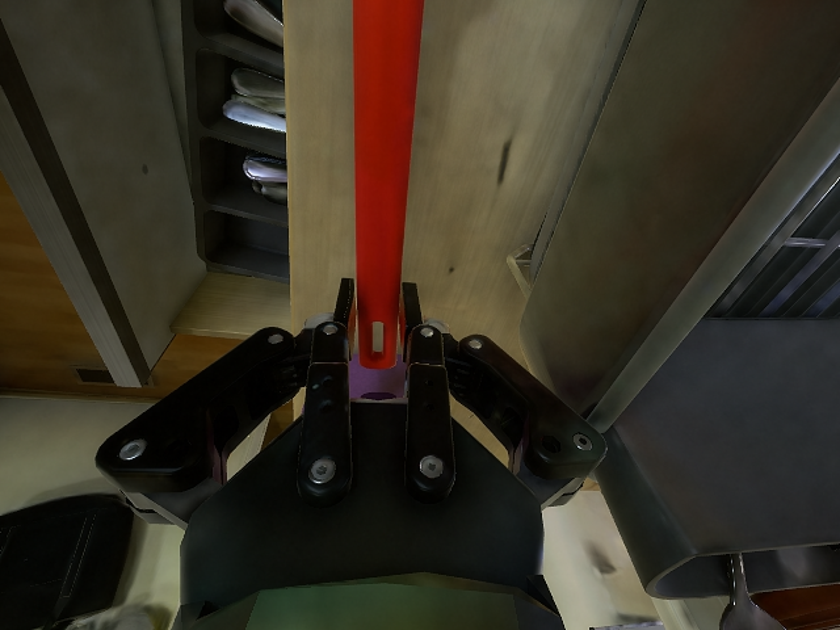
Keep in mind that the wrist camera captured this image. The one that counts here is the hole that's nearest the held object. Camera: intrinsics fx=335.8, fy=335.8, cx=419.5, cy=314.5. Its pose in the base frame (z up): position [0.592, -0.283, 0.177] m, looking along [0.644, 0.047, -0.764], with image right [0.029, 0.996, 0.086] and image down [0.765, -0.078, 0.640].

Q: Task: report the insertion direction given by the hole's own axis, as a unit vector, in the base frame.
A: [1.00, -0.07, 0.00]
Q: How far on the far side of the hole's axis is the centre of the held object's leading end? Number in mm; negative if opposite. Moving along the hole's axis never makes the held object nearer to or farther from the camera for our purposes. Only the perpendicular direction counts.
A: -0.5
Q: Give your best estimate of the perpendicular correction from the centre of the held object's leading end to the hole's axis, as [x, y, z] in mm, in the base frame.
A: [-0.1, -0.8, -0.5]
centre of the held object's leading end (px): (377, 365)
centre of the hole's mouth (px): (378, 398)
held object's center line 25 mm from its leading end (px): (378, 334)
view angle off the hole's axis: 36°
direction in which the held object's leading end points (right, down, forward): [-0.10, 0.77, 0.63]
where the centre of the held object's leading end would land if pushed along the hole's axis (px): (379, 399)
